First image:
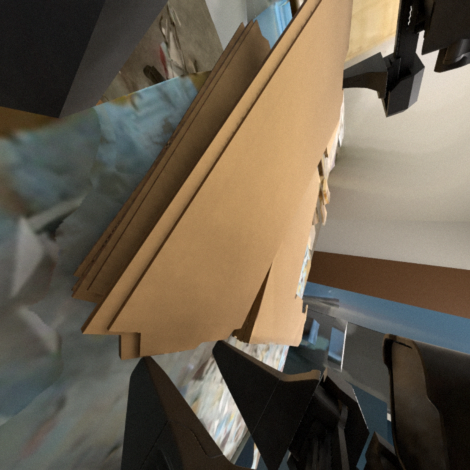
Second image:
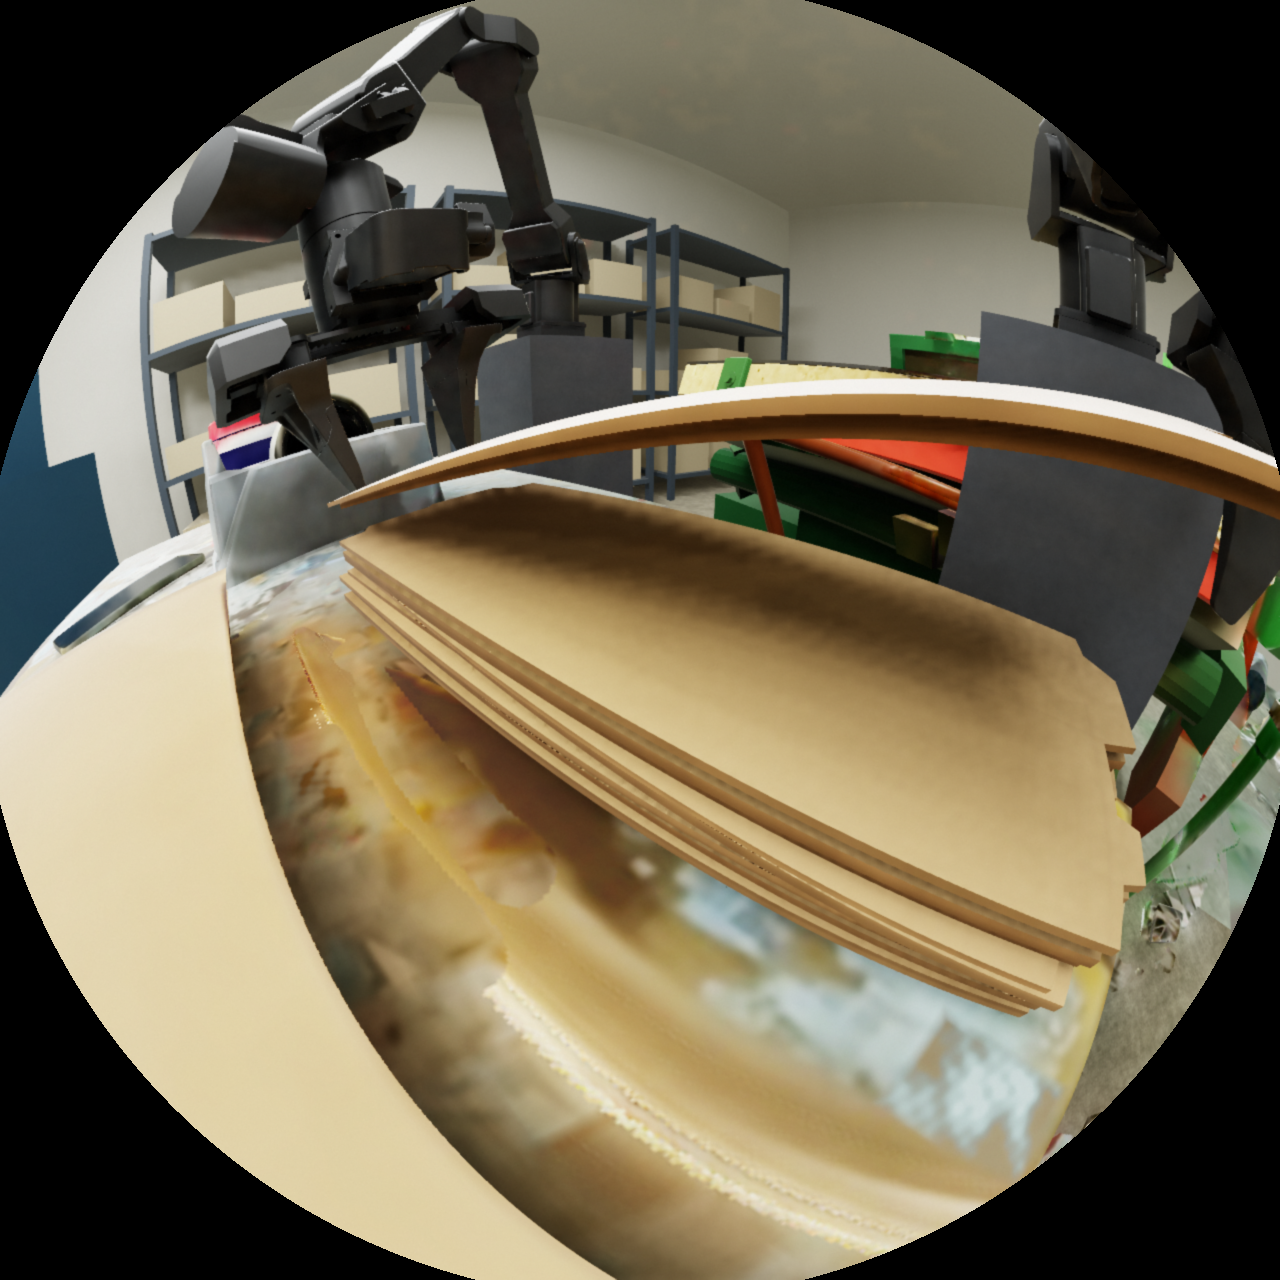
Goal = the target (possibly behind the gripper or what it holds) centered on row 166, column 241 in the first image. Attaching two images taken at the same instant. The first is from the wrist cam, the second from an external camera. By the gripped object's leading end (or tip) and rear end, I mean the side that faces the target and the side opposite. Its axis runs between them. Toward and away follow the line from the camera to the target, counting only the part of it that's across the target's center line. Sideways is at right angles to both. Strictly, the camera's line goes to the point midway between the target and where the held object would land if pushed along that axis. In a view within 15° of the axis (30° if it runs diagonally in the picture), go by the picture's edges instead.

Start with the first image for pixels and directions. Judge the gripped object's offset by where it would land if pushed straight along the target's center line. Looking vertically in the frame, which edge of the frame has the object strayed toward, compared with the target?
The bottom edge
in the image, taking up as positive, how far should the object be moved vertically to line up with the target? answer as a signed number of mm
+1 mm
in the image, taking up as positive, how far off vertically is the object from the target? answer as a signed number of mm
-1 mm
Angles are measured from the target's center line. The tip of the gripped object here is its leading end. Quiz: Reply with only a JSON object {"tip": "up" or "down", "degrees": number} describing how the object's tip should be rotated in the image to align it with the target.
{"tip": "down", "degrees": 11}
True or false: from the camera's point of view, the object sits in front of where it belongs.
True
